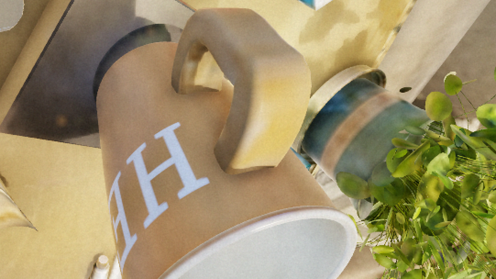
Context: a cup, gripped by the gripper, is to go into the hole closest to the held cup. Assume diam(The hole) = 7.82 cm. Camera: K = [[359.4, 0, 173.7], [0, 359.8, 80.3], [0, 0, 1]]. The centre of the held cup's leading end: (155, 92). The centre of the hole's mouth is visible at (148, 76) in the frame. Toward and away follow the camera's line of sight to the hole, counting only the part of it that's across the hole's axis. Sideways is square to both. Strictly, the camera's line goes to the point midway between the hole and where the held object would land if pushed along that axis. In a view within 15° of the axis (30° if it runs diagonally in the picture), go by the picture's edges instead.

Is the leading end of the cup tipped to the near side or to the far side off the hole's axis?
far side
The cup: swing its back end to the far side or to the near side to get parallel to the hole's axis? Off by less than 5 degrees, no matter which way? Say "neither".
far side
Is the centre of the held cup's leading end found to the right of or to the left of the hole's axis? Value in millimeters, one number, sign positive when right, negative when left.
-3
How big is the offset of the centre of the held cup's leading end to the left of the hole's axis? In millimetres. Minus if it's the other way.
3
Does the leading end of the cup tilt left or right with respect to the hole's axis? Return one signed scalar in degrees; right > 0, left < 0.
9
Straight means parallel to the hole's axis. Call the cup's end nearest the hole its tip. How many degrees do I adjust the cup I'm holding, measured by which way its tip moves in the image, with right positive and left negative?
-9°
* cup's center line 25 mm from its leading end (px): (167, 117)
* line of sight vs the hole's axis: 44 degrees
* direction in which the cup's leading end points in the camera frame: [-0.32, -0.55, 0.77]
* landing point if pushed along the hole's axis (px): (143, 77)
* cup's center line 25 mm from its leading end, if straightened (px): (175, 116)
